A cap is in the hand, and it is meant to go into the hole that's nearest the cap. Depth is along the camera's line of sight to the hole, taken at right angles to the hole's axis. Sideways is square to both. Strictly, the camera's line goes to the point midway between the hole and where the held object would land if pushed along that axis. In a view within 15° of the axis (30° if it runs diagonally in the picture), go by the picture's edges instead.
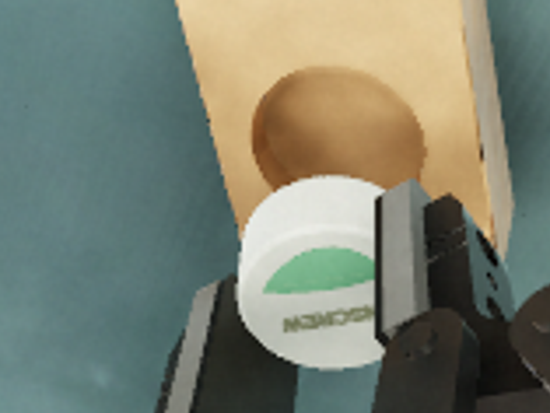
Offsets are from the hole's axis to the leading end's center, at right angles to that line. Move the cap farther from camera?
No
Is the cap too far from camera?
Yes
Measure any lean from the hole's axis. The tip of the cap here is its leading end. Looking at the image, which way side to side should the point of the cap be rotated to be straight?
Right
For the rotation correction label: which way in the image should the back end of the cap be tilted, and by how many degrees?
Left, 13°
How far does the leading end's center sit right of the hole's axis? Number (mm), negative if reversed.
+6.9
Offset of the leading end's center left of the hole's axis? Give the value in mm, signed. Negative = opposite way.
-6.9
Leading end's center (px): (332, 250)
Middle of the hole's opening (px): (336, 147)
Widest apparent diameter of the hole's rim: 179 px
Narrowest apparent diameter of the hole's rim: 152 px
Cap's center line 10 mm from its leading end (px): (331, 287)
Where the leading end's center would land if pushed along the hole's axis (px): (356, 192)
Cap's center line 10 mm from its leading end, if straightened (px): (319, 283)
